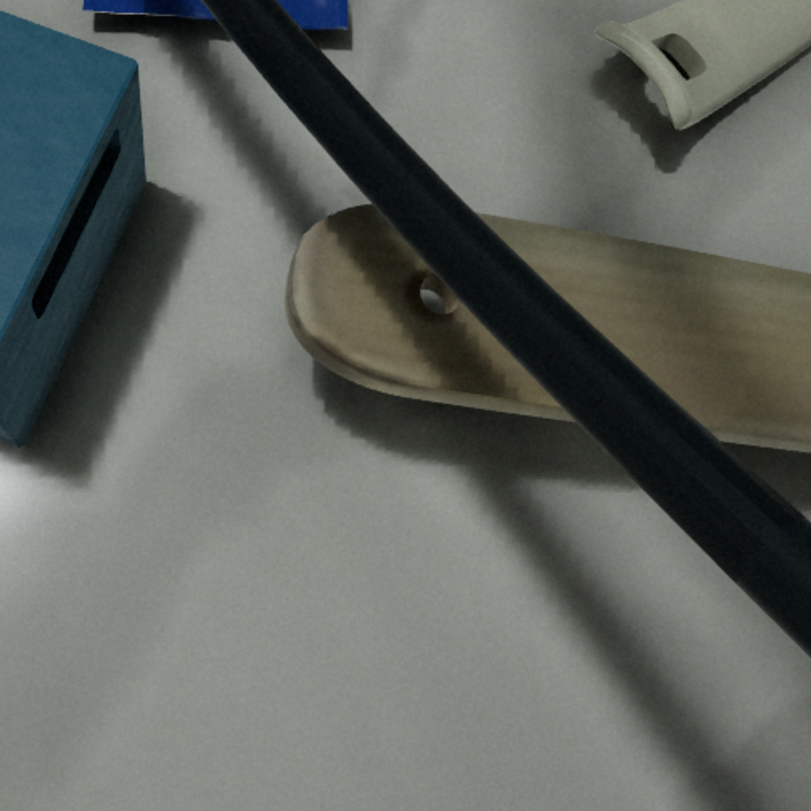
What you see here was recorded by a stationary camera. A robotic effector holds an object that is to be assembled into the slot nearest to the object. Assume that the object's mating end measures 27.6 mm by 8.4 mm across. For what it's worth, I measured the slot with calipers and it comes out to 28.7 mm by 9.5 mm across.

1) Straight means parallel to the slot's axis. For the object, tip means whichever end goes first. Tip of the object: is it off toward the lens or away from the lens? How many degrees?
Toward the lens, 5°

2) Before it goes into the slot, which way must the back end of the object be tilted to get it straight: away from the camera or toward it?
The back end must be tilted 5° toward the camera.

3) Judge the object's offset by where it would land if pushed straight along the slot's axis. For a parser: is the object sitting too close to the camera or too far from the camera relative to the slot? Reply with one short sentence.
It is too far from the camera.

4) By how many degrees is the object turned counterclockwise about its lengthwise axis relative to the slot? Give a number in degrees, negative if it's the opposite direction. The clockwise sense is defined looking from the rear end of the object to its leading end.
0

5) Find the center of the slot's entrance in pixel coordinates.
(78, 221)

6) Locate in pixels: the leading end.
(288, 277)

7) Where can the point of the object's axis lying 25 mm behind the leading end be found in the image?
(458, 307)

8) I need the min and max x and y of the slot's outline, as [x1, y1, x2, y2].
[29, 123, 121, 322]

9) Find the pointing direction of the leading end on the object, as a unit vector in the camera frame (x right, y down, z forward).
[-0.98, -0.18, -0.06]

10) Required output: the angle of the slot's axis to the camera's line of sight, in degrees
77

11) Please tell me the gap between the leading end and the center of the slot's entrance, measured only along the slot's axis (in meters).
0.030

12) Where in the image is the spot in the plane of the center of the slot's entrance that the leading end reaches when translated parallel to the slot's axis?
(89, 203)
